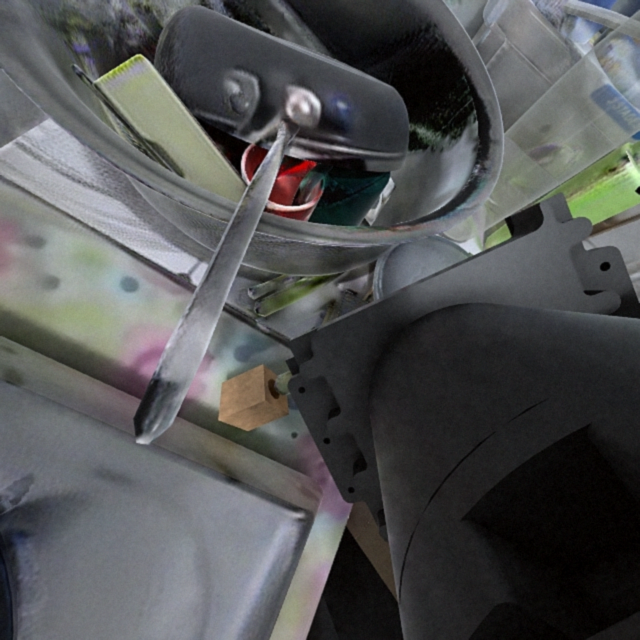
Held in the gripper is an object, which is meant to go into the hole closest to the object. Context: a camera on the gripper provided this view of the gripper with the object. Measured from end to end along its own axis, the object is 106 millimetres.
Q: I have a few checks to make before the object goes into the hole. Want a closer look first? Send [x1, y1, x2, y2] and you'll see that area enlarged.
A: [220, 350, 320, 450]
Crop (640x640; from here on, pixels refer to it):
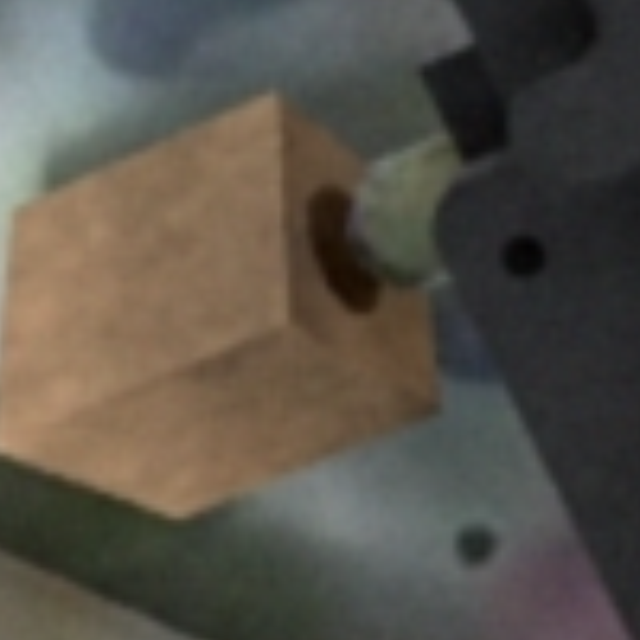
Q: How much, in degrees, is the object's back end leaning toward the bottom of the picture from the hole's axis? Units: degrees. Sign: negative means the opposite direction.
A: 0.1
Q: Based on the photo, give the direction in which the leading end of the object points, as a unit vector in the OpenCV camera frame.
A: [-0.90, 0.42, 0.14]
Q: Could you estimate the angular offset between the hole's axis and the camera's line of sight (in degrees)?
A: 64.2
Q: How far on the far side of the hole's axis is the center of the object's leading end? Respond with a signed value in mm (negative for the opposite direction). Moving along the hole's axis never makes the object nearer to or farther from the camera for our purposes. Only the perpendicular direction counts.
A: -1.6
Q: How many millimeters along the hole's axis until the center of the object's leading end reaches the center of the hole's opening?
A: 2.9 mm
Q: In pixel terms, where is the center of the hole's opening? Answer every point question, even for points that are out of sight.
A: x=345, y=248
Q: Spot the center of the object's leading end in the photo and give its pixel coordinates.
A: x=360, y=242
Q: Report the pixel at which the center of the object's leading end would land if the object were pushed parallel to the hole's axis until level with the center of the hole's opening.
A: x=340, y=251
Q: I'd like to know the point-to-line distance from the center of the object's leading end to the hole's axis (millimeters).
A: 1.6
